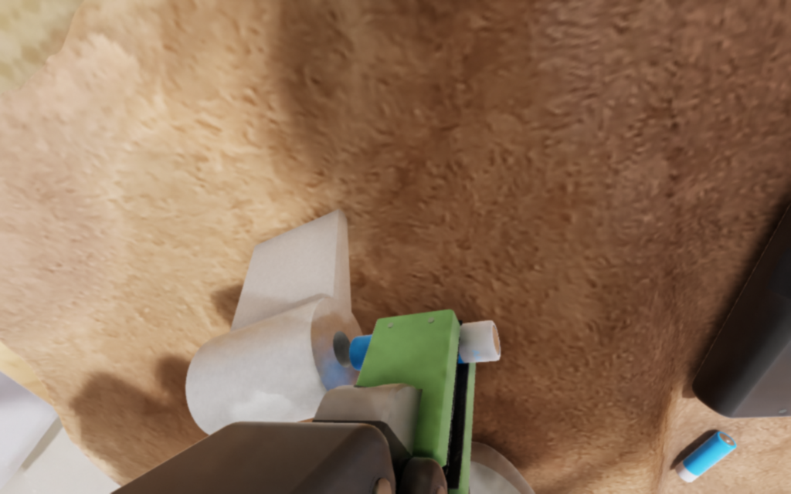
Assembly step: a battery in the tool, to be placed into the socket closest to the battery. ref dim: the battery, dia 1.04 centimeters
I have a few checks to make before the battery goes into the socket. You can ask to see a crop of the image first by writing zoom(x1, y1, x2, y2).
zoom(290, 300, 390, 400)
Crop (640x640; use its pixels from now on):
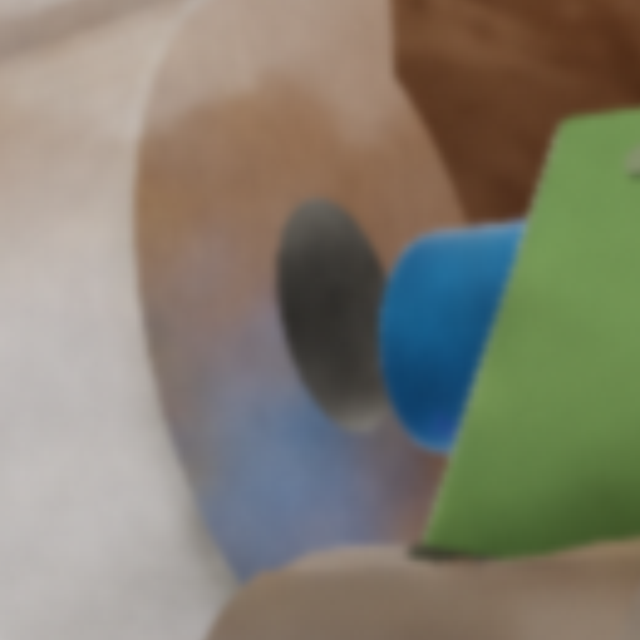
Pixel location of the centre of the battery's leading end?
(413, 343)
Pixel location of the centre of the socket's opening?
(340, 312)
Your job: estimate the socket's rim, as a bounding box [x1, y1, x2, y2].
[276, 198, 399, 431]
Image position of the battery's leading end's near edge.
(356, 360)
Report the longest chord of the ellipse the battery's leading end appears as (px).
216 px
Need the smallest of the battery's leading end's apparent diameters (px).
111 px
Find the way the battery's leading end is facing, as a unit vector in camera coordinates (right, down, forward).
[-0.89, 0.21, 0.40]
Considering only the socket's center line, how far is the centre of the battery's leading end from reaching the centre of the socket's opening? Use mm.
2 mm
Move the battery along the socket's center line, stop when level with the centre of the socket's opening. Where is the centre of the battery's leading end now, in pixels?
(387, 351)
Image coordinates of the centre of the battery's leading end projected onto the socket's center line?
(367, 304)
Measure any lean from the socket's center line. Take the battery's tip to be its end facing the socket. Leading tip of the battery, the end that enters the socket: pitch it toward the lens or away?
Toward the lens
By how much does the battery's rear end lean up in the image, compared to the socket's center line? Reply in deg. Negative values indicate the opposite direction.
-9.1
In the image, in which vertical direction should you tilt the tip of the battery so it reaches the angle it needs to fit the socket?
Down
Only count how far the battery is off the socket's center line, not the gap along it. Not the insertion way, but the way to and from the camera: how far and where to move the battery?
4 mm closer to the camera
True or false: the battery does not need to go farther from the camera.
True
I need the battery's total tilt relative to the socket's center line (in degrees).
10.9 deg
